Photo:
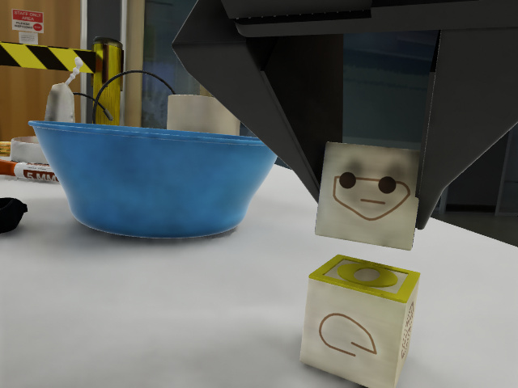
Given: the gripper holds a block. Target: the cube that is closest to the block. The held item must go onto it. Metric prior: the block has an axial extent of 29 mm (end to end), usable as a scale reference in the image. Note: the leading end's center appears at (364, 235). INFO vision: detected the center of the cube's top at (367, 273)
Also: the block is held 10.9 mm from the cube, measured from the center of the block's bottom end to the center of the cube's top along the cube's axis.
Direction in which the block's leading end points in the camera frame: [-0.11, 0.99, 0.09]

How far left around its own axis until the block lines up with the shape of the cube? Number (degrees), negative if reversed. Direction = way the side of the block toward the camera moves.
10

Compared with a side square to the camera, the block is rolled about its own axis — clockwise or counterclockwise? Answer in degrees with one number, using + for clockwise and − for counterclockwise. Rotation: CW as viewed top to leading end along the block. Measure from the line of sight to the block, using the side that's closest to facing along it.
3

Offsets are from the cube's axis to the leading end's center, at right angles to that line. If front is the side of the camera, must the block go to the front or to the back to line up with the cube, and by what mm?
To the front, 6 mm.

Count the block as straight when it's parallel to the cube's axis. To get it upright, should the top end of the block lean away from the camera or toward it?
toward

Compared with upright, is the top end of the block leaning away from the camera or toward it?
away
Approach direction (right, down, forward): [-0.08, 0.98, 0.15]
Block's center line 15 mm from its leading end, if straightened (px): (370, 191)
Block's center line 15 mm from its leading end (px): (370, 191)
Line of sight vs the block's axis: 81°
